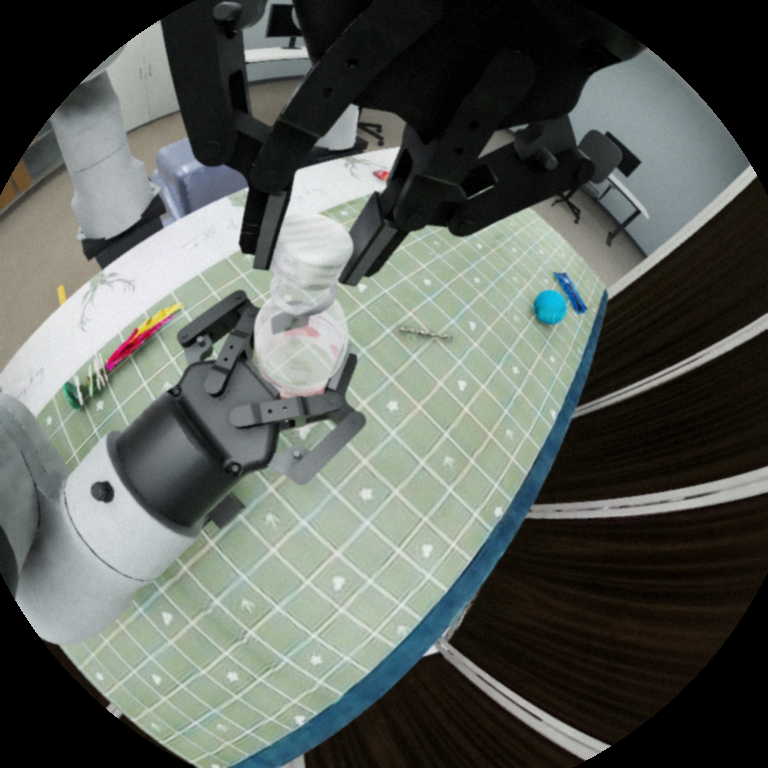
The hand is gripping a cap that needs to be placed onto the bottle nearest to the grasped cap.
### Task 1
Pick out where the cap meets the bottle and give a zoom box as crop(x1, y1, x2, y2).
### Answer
crop(240, 200, 400, 360)
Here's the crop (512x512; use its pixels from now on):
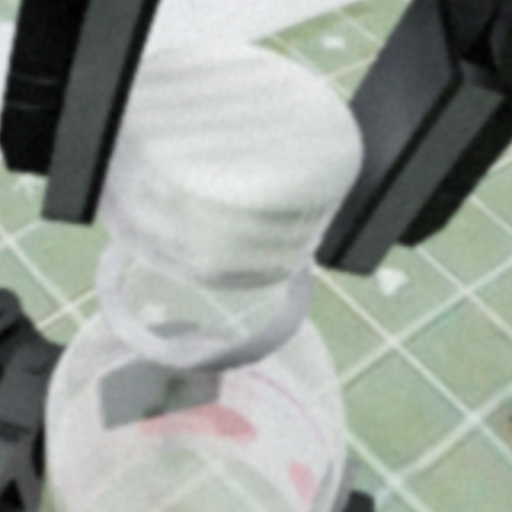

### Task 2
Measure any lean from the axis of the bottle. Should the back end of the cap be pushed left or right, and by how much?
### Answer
Left, 12°

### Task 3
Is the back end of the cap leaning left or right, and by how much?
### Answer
Right, 12°
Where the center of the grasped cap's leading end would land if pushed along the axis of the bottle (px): (202, 291)
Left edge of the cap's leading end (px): (94, 177)
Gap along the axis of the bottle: 19.8 mm
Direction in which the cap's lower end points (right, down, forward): [-0.47, 0.36, 0.81]
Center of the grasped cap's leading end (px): (210, 200)
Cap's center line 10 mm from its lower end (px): (232, 147)
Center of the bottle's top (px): (205, 276)

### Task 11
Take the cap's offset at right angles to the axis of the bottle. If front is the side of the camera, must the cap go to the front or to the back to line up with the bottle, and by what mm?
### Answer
To the back, 3.0 mm.

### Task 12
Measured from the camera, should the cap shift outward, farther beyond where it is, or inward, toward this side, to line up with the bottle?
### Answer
Outward
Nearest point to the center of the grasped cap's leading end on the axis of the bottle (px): (213, 185)
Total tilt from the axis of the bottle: 12°
